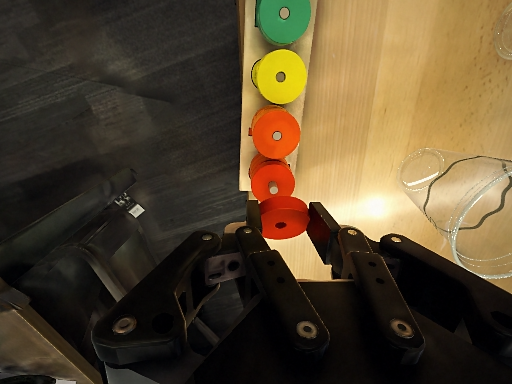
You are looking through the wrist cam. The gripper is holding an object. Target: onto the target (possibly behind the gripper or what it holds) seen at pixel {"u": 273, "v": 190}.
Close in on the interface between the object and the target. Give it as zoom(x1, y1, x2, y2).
zoom(230, 170, 330, 270)
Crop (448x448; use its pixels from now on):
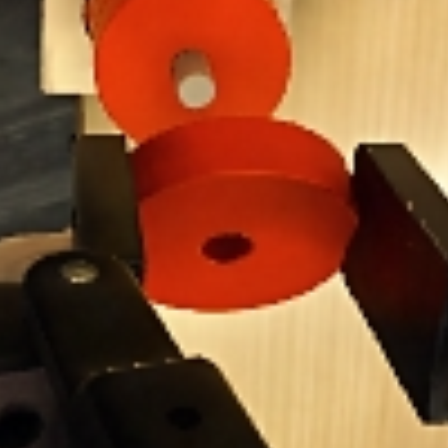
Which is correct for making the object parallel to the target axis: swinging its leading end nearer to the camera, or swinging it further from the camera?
Further
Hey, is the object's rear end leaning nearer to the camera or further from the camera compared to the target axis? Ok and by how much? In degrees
24° further
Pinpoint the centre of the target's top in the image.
[196, 91]
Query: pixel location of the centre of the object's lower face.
[225, 191]
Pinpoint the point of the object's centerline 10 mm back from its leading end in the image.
[232, 248]
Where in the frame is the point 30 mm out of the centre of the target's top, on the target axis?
[219, 172]
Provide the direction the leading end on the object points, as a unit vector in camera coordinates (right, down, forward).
[-0.04, -0.76, 0.64]
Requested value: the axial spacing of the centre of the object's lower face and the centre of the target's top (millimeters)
34.9
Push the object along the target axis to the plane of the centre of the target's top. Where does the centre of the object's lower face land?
[198, 94]
